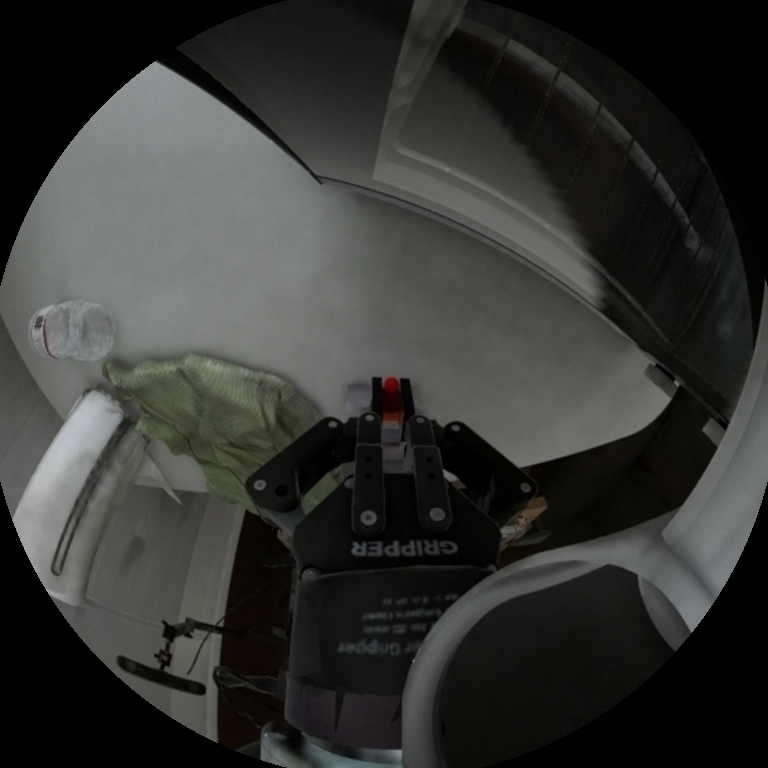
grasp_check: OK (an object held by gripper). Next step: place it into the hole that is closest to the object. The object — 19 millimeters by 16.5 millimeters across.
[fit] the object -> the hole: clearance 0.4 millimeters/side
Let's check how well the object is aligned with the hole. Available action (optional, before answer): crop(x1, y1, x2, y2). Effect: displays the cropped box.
crop(330, 360, 440, 470)
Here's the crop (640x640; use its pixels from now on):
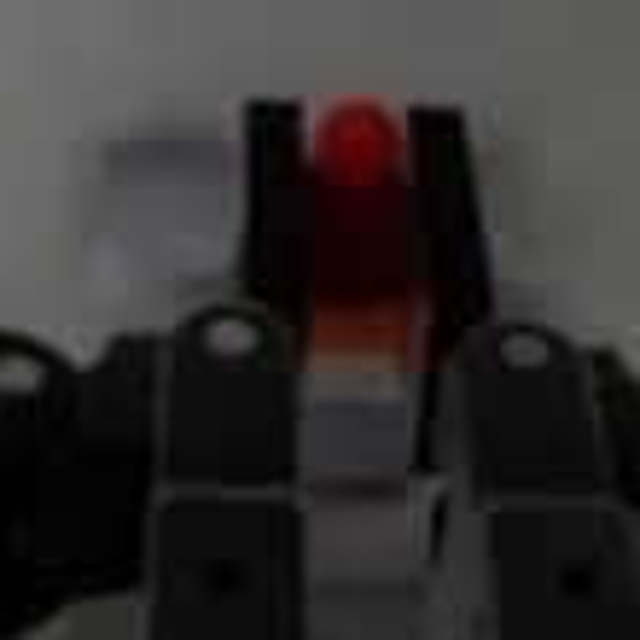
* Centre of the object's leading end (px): [339, 320]
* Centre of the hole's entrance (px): [349, 450]
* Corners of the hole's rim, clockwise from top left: [271, 399], [420, 401], [430, 503], [273, 503]
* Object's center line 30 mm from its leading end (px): [361, 110]
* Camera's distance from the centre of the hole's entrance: 20.6 cm
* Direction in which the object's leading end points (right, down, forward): [-0.07, 0.82, 0.57]
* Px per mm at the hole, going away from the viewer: 6.0
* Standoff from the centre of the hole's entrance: 23.7 mm
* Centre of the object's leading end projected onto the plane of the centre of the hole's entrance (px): [327, 447]

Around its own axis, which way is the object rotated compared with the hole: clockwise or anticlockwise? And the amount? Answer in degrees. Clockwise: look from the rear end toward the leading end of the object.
0°

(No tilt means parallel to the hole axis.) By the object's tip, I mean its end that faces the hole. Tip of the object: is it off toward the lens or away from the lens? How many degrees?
Toward the lens, 4°

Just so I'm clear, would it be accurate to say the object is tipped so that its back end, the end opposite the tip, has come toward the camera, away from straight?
No

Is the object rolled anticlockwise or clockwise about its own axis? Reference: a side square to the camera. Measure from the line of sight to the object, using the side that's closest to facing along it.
Anticlockwise
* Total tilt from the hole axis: 4°
